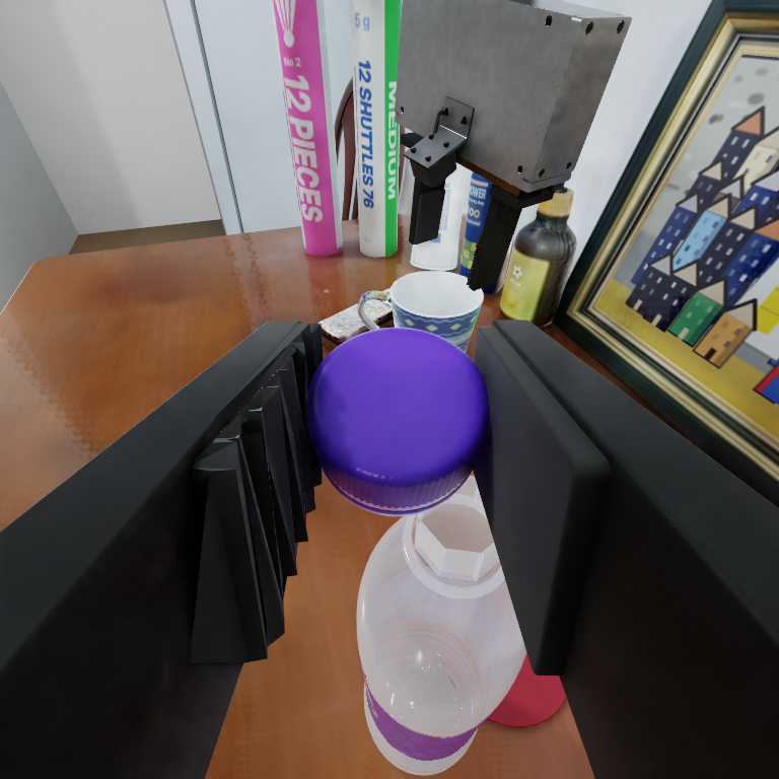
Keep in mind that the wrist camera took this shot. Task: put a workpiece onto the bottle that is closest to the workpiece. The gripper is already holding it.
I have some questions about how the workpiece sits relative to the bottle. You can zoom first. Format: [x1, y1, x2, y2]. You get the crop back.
[130, 320, 550, 740]
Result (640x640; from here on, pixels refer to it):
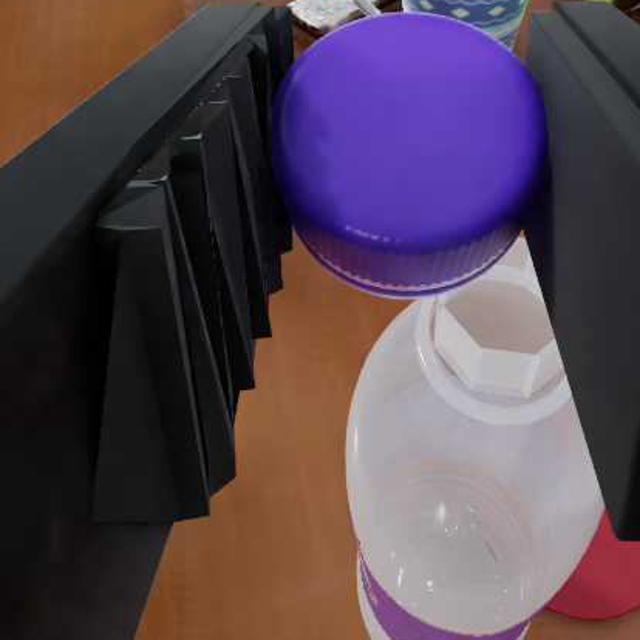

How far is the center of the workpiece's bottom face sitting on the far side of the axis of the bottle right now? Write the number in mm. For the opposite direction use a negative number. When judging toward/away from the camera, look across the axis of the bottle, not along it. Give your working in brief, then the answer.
Lower end at (407, 182), bottle at (508, 292)
Gap along the axis ≈ 33.4 mm
Pushed straight on, it lands at (403, 317)
Its miss has a component of 42.8 px toward the camera
Scale that way ≈ 5.47 px/mm
Offset = 42.8 / 5.47 = 7.8 mm
Answer: -7.8

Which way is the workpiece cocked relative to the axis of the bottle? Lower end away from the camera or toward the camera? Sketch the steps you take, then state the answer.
If it were straight, the workpiece would be seen about 41° from end-on
It's seen about 26° from end-on
Its upper end leans 41 - 26 = 15° toward the camera, so its lower end points away from the camera
Answer: away

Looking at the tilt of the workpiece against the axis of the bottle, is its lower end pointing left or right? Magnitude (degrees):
2° left
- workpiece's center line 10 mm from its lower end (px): (408, 143)
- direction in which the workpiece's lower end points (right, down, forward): [0.00, 0.55, 0.84]
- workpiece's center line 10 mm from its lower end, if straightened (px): (408, 125)
